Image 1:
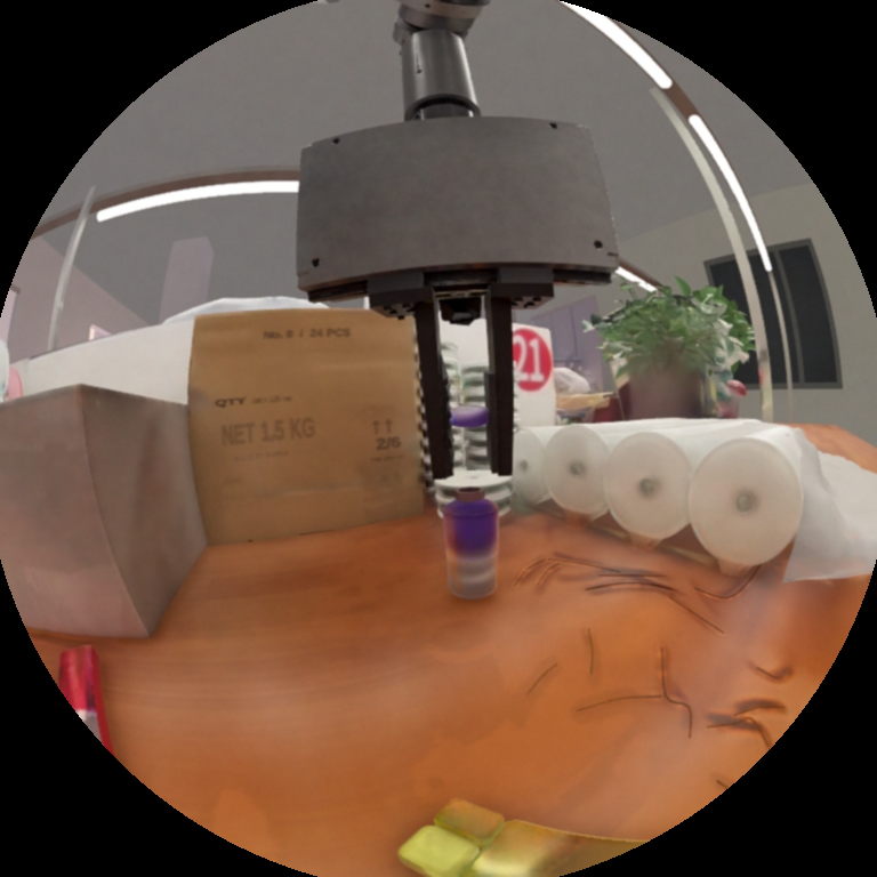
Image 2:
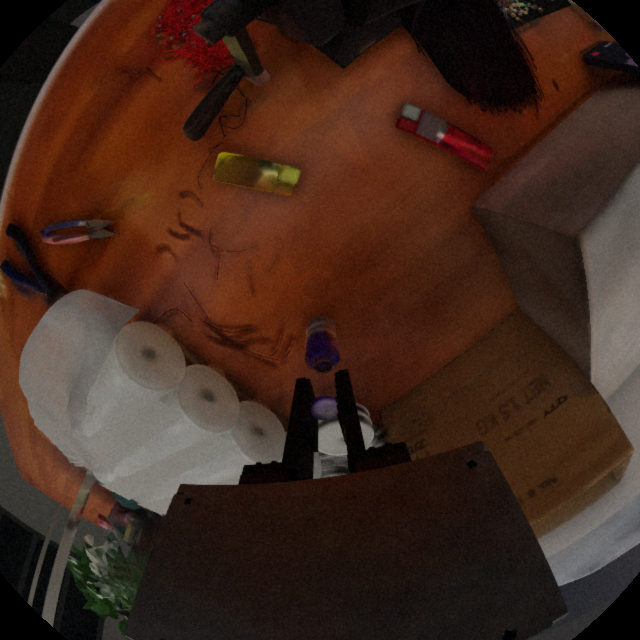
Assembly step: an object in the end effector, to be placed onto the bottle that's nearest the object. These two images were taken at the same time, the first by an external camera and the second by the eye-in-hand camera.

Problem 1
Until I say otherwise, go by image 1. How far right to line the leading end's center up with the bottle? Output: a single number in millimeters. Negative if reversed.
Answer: -1.5

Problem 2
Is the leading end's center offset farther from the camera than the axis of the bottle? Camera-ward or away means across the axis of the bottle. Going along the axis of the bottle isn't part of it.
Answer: Yes

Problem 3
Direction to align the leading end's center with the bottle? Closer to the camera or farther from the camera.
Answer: Closer

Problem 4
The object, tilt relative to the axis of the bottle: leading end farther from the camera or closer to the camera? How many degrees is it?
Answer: Farther, 13°
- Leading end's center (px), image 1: (469, 423)
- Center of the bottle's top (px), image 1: (469, 489)
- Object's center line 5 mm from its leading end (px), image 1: (469, 413)
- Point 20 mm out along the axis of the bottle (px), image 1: (467, 445)
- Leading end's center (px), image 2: (325, 404)
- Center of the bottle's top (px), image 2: (323, 366)
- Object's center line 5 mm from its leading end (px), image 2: (325, 409)
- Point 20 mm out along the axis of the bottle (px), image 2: (324, 387)
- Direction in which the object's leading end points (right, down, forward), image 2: [0.01, -0.33, 0.94]
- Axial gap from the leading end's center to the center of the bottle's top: 29.7 mm
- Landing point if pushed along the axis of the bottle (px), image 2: (322, 373)
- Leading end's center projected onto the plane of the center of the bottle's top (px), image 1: (472, 486)

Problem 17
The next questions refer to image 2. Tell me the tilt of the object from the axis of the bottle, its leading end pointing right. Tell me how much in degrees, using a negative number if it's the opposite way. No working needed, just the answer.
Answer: 2

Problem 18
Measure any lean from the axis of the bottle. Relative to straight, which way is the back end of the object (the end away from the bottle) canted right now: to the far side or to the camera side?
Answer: Camera side

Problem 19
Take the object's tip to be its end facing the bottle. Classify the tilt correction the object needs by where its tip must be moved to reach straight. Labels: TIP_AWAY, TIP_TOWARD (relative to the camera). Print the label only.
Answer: TIP_TOWARD
